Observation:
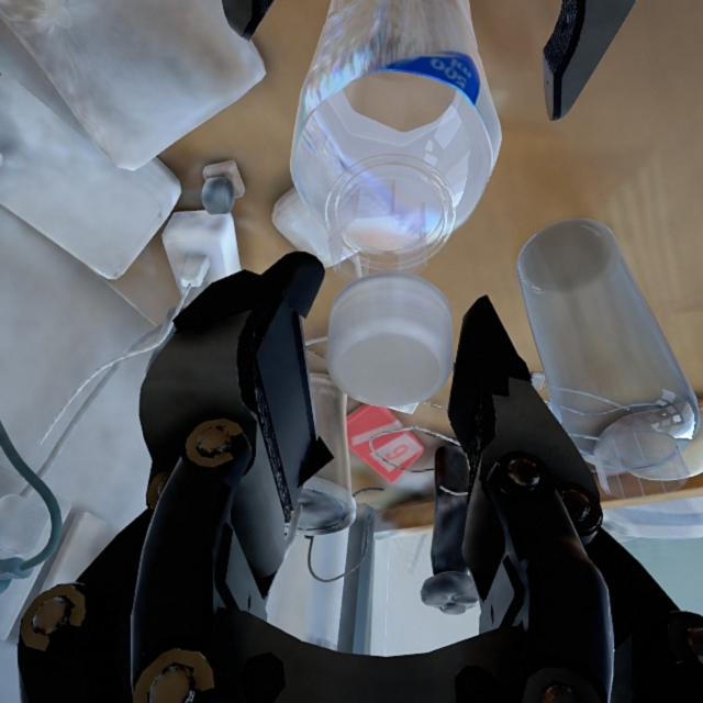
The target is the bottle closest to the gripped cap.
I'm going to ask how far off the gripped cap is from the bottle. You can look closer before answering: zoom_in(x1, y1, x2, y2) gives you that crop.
zoom_in(280, 180, 520, 420)
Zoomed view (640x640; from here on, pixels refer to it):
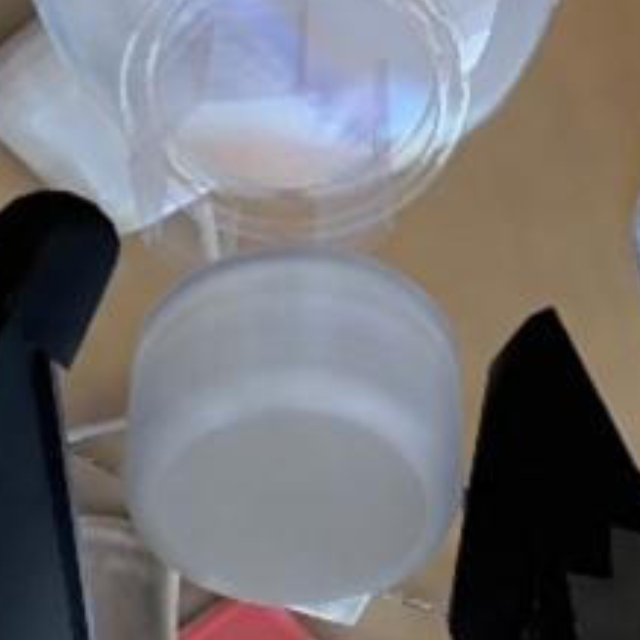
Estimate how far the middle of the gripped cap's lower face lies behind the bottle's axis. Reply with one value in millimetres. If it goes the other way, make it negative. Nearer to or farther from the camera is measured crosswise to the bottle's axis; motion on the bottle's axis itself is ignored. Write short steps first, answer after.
Leading end at (294, 370), bottle at (261, 197)
Gap along the axis ≈ 6.7 mm
Pushed straight on, it lands at (296, 321)
Its miss has a component of 122.4 px away from the viewer
Scale that way ≈ 8.51 px/mm
Offset = 122.4 / 8.51 = 14.4 mm
So: 14.4
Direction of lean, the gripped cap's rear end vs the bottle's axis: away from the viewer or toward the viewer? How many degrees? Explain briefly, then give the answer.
Leading end at (294, 370)
10 mm back along its center line: (292, 447)
If it were straight, that would be at (291, 448)
The difference has a component of 0.9 px toward the viewer
At about 7.87 px/mm, that's 0.9 / 7.87 = 0.1 mm
Its rear end leans asin(0.1 / 10) = 1° that way, so its leading end points away from the viewer
So: Toward, 1°
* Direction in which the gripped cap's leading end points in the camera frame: [0.07, -0.72, 0.69]
